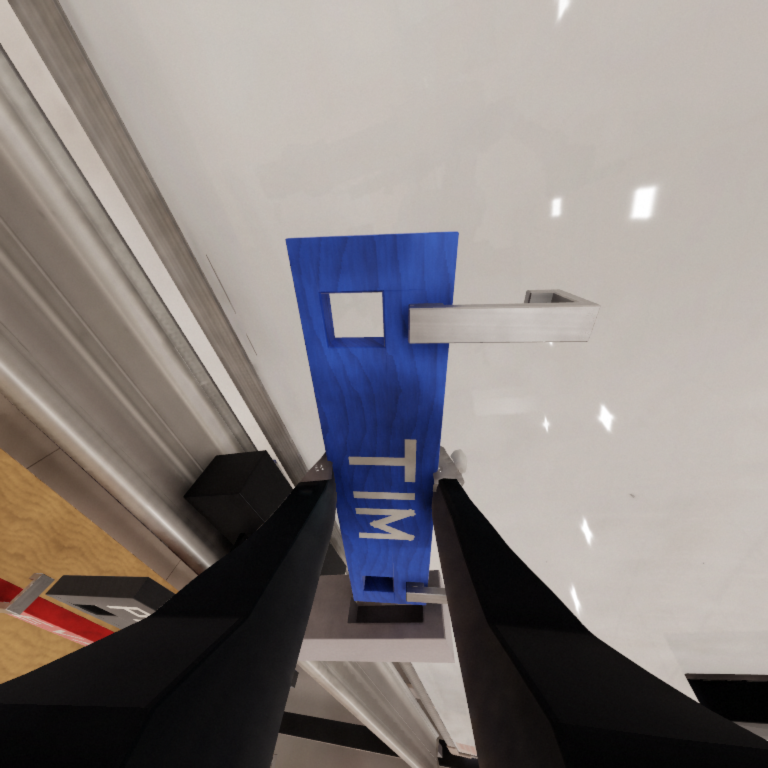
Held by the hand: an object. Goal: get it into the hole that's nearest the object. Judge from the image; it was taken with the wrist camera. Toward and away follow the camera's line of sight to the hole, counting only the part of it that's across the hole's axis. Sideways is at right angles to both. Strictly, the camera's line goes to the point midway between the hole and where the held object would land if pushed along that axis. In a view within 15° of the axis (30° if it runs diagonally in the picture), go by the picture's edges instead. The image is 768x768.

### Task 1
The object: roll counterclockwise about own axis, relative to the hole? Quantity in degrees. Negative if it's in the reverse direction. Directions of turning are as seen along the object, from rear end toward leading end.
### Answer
0.3

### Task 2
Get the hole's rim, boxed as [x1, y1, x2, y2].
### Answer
[347, 594, 423, 623]

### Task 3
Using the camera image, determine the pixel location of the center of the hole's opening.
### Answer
(385, 608)

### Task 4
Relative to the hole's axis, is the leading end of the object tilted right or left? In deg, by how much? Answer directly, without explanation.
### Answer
left, 11.5°

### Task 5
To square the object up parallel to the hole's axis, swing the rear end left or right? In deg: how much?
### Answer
left, 11.5°

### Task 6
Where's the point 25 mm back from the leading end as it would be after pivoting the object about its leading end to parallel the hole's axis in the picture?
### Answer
(377, 570)

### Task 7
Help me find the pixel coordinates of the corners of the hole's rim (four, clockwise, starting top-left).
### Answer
(351, 596), (422, 594), (423, 622), (347, 623)

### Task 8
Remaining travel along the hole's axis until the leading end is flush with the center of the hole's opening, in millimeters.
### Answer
9.3 mm

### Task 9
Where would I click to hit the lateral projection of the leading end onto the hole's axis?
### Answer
(380, 601)

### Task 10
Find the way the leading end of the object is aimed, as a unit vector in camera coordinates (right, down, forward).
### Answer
[0.04, 0.87, 0.49]

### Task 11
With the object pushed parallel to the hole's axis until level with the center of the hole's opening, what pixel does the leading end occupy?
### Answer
(394, 601)
